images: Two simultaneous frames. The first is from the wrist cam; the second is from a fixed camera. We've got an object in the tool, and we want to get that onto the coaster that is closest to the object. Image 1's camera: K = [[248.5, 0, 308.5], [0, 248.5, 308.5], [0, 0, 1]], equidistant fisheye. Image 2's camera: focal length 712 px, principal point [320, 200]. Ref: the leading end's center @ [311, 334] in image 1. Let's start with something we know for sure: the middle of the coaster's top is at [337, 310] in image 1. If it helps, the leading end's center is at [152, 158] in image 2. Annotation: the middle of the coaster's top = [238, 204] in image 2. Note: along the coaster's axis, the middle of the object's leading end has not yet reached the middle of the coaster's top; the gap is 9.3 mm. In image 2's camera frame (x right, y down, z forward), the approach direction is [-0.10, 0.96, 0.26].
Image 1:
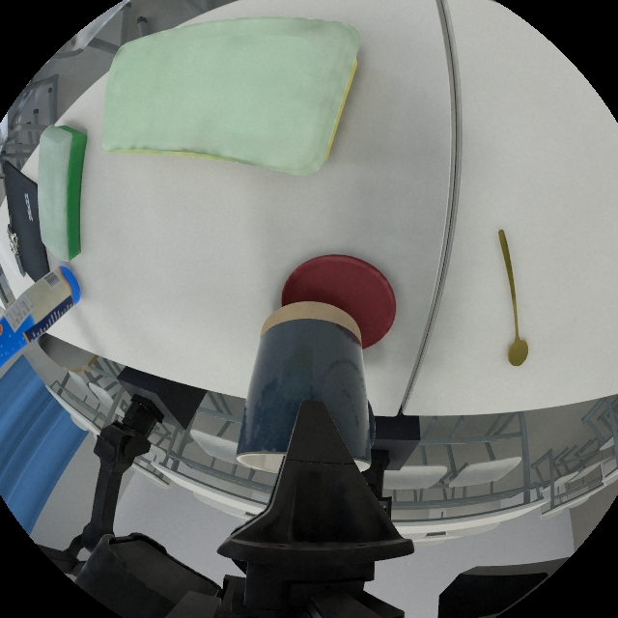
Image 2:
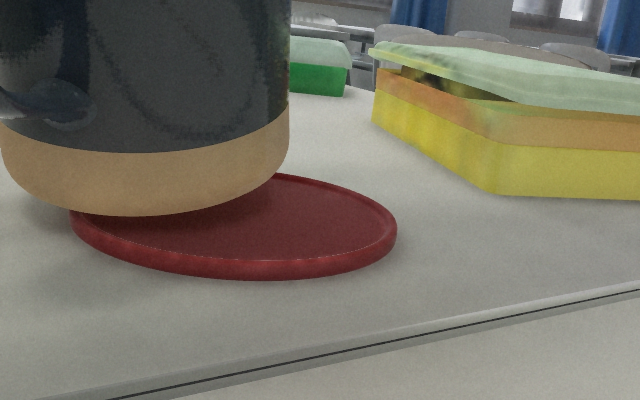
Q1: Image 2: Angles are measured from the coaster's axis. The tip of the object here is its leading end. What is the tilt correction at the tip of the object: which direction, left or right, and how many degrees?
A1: Left, 5.3°
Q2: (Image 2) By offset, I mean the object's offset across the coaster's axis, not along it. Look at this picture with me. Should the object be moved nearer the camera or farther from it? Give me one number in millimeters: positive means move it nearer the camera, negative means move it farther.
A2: +11.2 mm
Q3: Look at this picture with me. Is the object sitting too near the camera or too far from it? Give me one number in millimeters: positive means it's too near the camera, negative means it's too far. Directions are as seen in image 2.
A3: -11.2 mm
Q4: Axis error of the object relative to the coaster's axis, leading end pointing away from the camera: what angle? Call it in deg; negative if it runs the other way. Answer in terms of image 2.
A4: +11.1
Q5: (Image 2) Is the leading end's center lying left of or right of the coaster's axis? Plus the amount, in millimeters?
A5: 24.6 mm left
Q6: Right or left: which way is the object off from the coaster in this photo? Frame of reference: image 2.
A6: It's off to the left.
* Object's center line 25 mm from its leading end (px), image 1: [309, 360]
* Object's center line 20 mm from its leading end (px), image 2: [147, 91]
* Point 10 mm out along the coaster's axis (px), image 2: [240, 170]
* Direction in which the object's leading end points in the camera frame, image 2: [-0.04, 0.89, 0.46]
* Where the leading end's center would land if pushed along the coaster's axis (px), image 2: [151, 189]
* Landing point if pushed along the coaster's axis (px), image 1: [313, 327]
